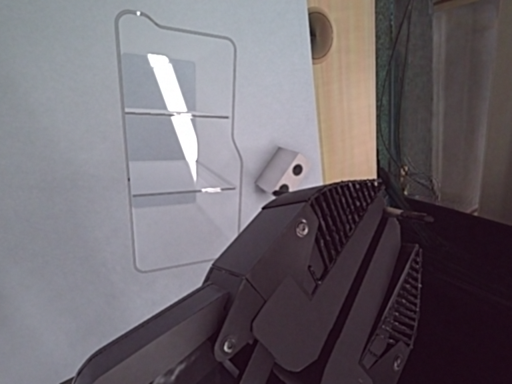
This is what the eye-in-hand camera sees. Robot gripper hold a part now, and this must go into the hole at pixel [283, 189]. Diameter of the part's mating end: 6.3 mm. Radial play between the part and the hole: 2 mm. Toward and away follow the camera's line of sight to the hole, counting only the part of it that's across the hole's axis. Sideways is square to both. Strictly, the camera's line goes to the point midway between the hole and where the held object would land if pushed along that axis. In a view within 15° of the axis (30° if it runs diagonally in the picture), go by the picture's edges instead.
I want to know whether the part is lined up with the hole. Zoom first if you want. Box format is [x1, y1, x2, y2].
[220, 140, 320, 240]
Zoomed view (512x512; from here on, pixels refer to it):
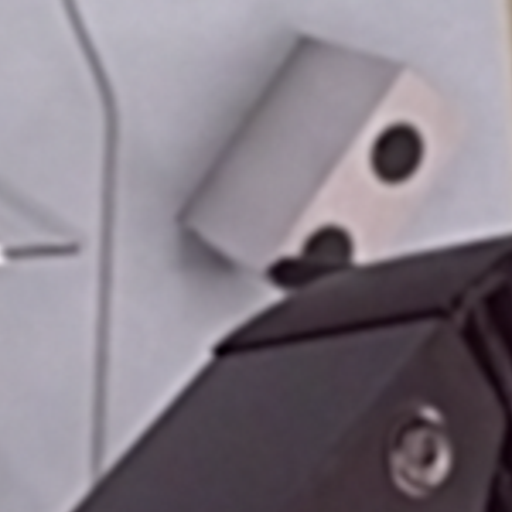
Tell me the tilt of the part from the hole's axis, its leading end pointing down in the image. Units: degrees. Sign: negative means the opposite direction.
8.7
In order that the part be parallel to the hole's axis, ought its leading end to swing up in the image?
yes
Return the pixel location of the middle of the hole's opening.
(326, 254)
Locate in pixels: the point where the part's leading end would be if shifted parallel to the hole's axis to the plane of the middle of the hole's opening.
(276, 269)
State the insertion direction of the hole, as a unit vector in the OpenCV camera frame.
[-0.43, -0.28, 0.86]
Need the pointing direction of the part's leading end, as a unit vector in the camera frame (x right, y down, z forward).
[-0.34, -0.07, 0.94]
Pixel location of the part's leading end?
(278, 271)
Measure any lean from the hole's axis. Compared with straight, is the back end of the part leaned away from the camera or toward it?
Toward the camera
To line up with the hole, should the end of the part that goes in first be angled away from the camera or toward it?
toward
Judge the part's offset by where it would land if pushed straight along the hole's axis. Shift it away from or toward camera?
Away
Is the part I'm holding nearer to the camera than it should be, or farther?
It's nearer than it should be.
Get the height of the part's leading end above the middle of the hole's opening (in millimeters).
0.7
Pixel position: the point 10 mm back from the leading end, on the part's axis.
(302, 275)
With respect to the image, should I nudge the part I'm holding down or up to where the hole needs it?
up
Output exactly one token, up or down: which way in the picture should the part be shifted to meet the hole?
up
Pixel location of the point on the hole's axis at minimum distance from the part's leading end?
(328, 256)
